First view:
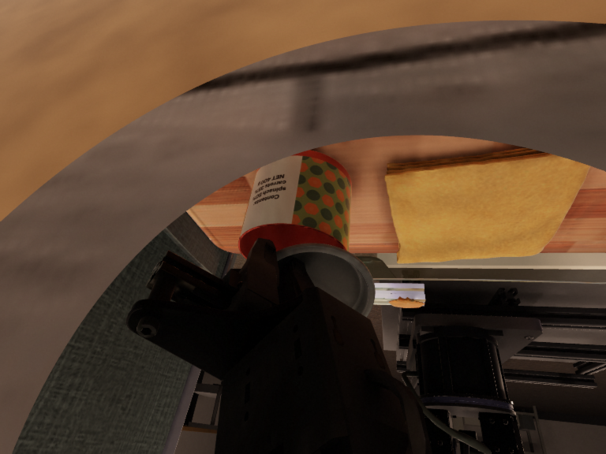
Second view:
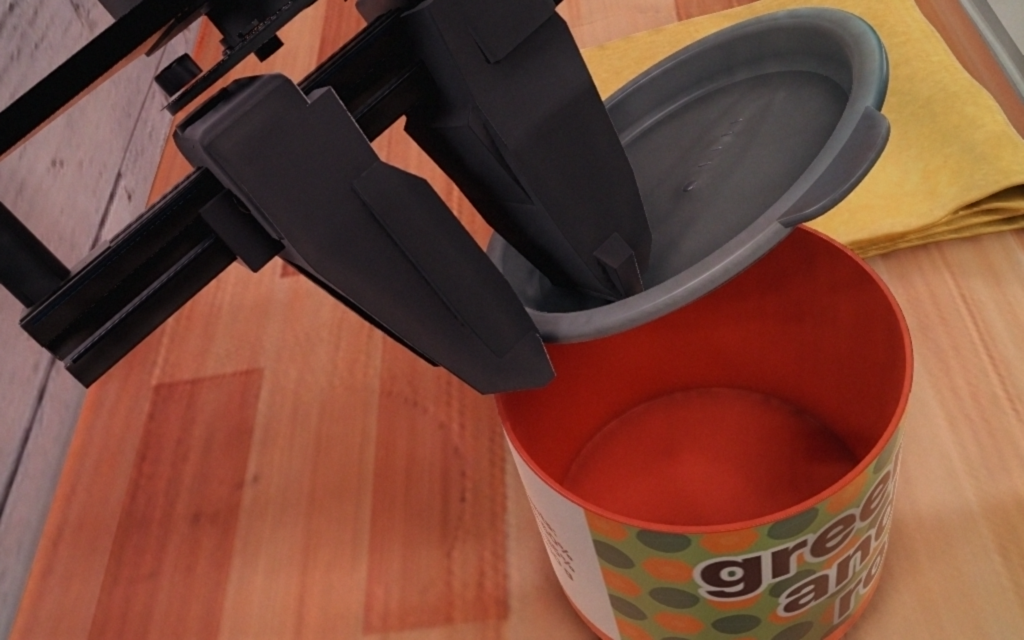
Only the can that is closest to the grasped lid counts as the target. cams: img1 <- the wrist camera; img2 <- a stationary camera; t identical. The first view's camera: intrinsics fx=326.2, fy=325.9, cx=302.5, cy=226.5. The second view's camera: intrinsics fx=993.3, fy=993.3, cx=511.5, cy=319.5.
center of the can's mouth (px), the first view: [292, 254]
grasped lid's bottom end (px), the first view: [311, 289]
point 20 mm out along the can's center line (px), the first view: [287, 286]
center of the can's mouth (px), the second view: [693, 348]
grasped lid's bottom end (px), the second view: [683, 193]
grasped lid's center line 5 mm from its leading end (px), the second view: [666, 169]
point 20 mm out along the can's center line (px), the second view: [683, 258]
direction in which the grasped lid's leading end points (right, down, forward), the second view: [0.60, 0.66, 0.46]
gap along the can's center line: 21 mm
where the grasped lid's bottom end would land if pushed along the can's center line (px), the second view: [693, 287]
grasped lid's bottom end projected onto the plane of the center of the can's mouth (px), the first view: [314, 256]
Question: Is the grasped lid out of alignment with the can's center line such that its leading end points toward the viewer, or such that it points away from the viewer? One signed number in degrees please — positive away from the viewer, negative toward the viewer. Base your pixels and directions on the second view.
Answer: -11
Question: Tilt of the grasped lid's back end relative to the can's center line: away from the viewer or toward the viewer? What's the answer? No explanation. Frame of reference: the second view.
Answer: away
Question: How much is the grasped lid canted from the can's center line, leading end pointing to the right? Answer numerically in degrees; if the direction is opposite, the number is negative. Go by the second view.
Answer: 26
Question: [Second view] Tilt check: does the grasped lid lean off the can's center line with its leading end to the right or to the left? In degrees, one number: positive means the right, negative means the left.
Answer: 26
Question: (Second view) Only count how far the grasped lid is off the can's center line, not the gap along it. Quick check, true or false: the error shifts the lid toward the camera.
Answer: False
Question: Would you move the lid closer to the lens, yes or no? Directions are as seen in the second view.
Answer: Yes
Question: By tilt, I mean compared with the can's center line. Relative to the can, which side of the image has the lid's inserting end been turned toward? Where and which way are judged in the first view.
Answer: Left
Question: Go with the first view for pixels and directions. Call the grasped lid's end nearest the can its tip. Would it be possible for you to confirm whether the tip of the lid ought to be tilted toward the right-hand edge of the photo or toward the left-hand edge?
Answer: It ought to be tilted toward the right-hand edge.
